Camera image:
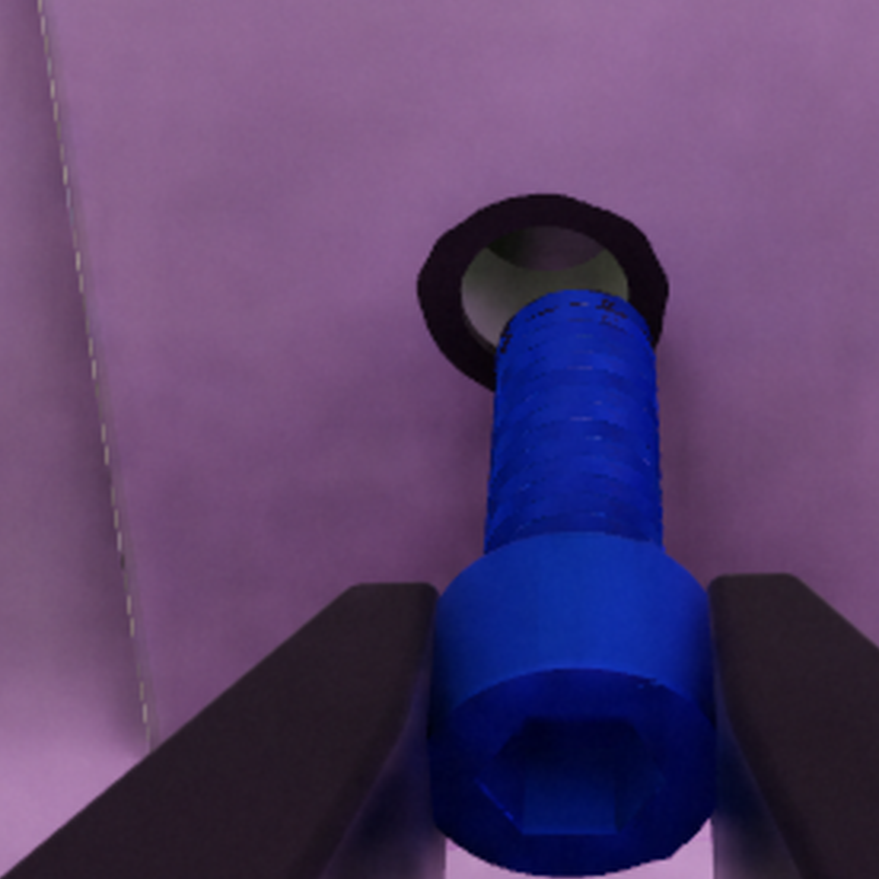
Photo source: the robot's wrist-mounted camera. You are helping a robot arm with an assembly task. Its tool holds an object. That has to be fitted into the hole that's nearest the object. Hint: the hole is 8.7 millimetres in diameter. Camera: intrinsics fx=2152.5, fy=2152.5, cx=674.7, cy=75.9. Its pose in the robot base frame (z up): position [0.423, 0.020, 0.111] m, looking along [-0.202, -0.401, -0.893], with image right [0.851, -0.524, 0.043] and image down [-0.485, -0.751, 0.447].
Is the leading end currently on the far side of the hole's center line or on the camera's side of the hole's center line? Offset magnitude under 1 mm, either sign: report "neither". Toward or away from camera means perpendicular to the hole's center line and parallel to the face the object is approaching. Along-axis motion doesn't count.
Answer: far side
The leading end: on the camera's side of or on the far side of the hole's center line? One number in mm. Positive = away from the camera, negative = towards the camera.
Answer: +2.5
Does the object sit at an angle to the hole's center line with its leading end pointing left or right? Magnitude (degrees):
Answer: left, 1°
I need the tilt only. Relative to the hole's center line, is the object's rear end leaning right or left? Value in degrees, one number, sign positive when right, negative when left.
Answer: +1
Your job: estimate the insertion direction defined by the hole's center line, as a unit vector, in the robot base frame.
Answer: [0.00, 0.00, -1.00]
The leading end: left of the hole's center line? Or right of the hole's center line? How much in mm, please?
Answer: right, 1.6 mm
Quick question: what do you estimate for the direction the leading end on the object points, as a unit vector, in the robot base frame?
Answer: [0.03, 0.08, -1.00]
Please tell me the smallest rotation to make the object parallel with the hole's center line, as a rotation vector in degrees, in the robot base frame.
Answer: [-4, 2, 0]
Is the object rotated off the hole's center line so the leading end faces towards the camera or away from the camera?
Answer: towards
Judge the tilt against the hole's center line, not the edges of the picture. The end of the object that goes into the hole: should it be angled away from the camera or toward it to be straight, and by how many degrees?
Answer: Away from the camera, 5°
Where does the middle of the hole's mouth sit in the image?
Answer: (544, 299)
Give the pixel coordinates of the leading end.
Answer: (575, 351)
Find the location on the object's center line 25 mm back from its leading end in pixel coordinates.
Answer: (586, 721)
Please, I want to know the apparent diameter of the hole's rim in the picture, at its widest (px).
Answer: 169 px
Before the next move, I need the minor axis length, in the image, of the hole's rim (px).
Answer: 142 px
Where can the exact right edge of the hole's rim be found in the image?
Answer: (629, 299)
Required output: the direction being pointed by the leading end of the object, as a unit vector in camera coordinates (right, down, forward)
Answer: [-0.06, -0.52, 0.85]
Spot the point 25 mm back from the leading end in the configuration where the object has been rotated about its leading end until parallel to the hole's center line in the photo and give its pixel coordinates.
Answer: (576, 686)
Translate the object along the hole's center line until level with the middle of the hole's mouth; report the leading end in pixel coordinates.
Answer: (575, 340)
